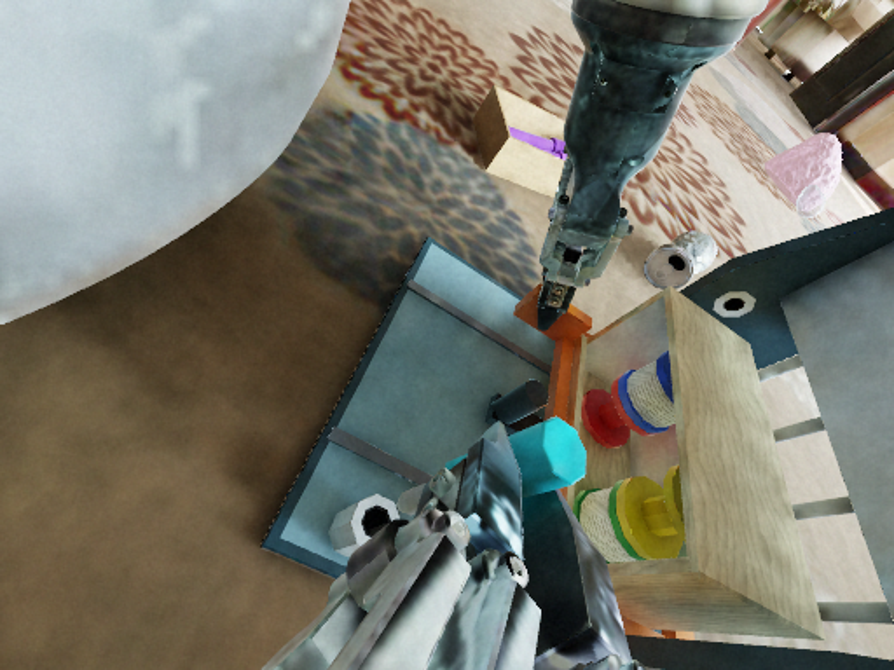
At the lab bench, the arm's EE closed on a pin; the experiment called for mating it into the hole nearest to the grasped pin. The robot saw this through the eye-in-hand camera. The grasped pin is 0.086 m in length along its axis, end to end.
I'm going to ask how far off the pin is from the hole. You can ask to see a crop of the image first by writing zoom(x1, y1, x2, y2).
zoom(310, 450, 490, 630)
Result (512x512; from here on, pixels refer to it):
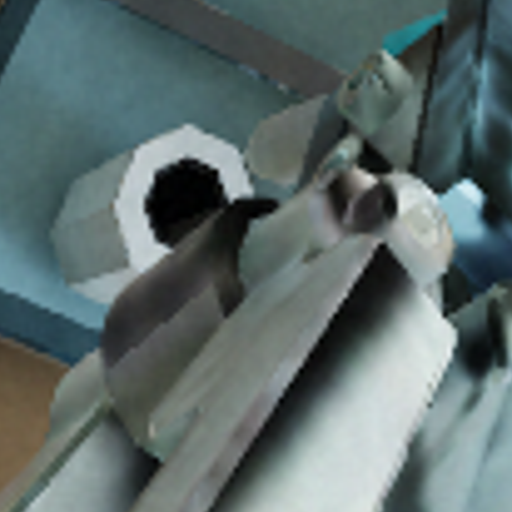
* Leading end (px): [260, 155]
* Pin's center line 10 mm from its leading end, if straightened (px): [289, 143]
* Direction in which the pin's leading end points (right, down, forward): [-0.57, 0.45, 0.68]
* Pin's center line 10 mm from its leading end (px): [297, 143]
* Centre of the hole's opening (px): [187, 204]
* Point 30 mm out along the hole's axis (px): [263, 173]
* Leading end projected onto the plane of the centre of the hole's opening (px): [200, 182]
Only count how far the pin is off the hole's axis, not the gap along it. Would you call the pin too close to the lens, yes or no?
No
